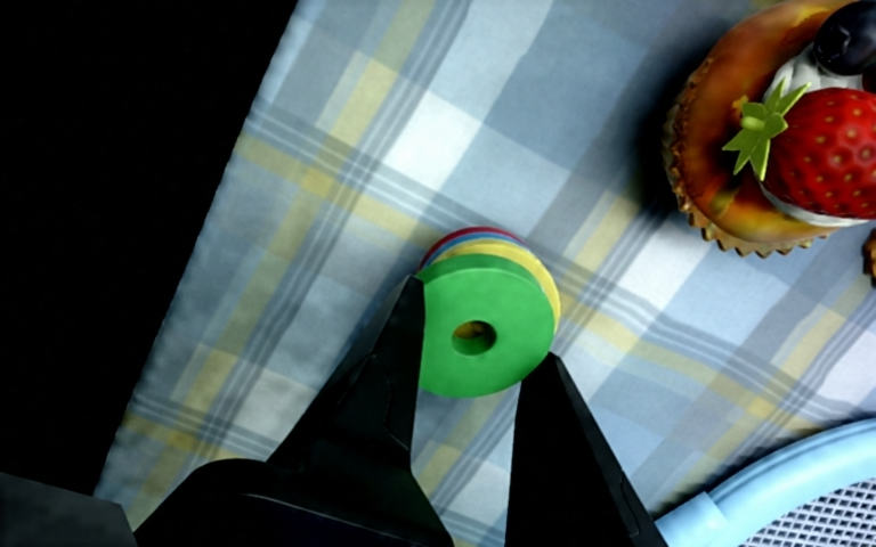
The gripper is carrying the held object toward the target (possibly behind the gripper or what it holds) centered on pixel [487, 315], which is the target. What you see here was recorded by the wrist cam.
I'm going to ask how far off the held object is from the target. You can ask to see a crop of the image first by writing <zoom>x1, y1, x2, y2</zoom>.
<zoom>260, 130, 610, 480</zoom>
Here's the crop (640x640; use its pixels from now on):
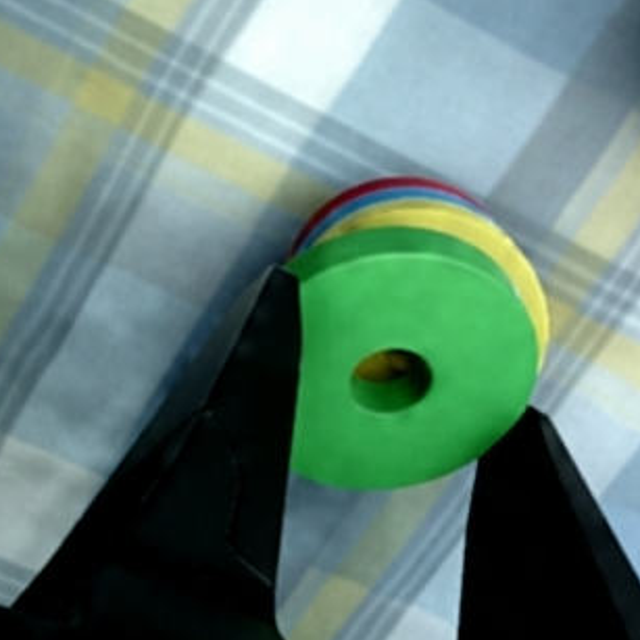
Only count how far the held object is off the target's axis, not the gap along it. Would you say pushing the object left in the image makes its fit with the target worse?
Yes
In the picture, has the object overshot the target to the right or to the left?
It has overshot to the left.
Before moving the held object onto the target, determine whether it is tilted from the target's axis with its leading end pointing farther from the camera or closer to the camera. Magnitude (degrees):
closer, 15 degrees
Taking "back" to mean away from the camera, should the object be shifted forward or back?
back
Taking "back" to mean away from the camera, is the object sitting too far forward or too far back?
too far forward
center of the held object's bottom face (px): (382, 349)
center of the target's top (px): (415, 339)
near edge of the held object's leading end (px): (347, 230)
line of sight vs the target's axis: 24 degrees
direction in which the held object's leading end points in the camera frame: [-0.10, -0.53, 0.84]
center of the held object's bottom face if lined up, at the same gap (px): (425, 367)
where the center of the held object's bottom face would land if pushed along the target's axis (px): (376, 322)
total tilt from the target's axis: 15 degrees
